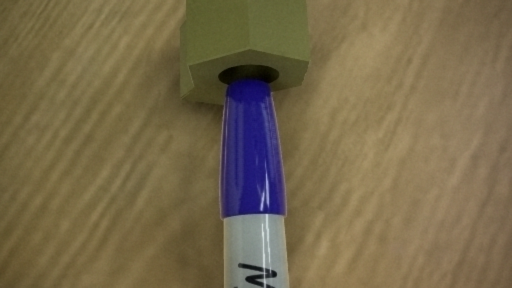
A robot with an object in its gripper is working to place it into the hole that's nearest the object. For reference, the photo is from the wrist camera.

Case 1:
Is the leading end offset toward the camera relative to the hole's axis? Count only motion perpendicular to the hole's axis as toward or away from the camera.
No

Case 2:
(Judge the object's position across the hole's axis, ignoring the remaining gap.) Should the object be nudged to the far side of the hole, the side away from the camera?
No

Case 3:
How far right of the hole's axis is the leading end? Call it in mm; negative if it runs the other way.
-0.4

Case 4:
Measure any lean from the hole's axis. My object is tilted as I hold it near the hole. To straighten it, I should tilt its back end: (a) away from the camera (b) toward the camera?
a

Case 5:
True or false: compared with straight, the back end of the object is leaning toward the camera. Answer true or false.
true

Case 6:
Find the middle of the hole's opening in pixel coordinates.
[248, 76]

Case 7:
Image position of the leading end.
[248, 88]

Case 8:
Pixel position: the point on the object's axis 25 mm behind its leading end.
[251, 158]

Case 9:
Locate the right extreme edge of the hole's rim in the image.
[279, 75]

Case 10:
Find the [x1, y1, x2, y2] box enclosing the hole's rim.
[218, 64, 279, 87]

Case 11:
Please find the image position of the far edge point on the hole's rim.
[249, 86]

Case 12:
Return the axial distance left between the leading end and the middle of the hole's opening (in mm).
2.8

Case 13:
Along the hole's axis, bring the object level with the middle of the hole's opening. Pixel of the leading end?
[247, 80]
